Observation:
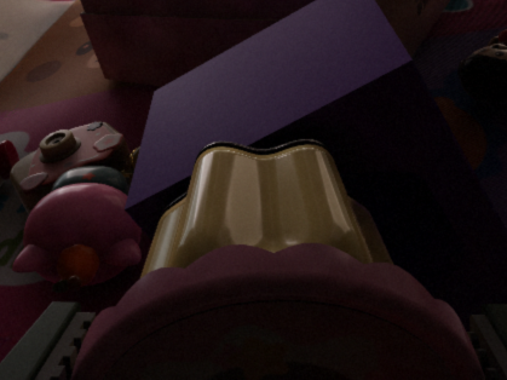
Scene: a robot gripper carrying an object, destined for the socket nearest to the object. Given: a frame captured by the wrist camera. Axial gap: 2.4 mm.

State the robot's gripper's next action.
Shift the object 15.5 mm right and 17.5 mm away from the camera. Then slide it straight in.
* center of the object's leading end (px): x=264, y=213
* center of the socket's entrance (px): x=347, y=258
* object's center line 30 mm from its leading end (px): x=272, y=349
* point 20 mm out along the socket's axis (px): x=366, y=341
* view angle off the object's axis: 42°
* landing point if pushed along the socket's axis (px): x=264, y=205
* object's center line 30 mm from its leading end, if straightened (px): x=274, y=347
